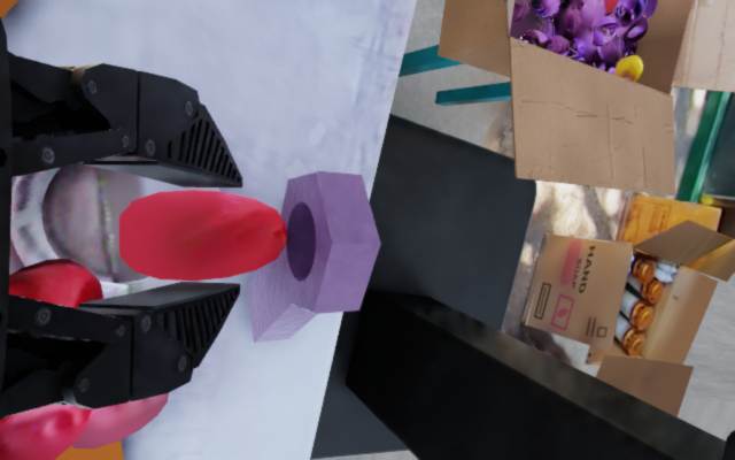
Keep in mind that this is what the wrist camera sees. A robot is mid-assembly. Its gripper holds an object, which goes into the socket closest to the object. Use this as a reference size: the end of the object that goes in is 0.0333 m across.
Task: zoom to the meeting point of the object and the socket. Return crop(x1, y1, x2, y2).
crop(90, 0, 440, 350)
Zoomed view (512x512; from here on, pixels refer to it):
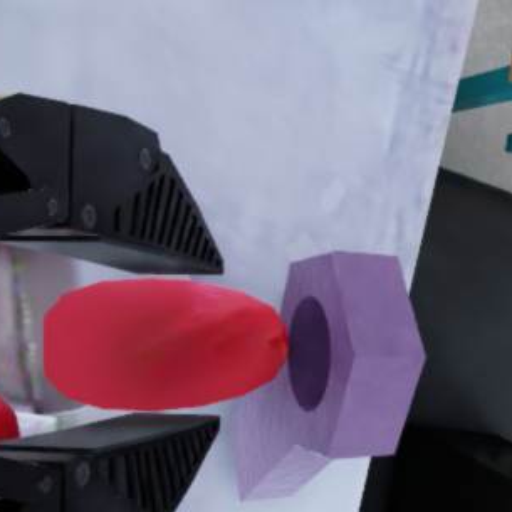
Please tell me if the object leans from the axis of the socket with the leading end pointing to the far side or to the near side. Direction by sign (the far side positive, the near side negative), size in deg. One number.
-6
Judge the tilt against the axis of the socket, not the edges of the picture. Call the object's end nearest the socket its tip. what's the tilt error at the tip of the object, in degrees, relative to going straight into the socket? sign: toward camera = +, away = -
+6°
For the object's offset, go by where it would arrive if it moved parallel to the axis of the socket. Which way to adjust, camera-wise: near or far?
Near.
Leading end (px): [285, 343]
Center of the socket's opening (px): [307, 353]
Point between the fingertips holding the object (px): [180, 344]
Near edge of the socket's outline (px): [330, 354]
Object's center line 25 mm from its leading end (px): [204, 343]
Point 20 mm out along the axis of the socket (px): [241, 353]
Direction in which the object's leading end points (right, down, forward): [0.91, 0.00, 0.41]
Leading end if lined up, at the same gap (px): [302, 353]
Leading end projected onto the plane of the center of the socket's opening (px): [290, 343]
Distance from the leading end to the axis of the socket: 14.9 mm
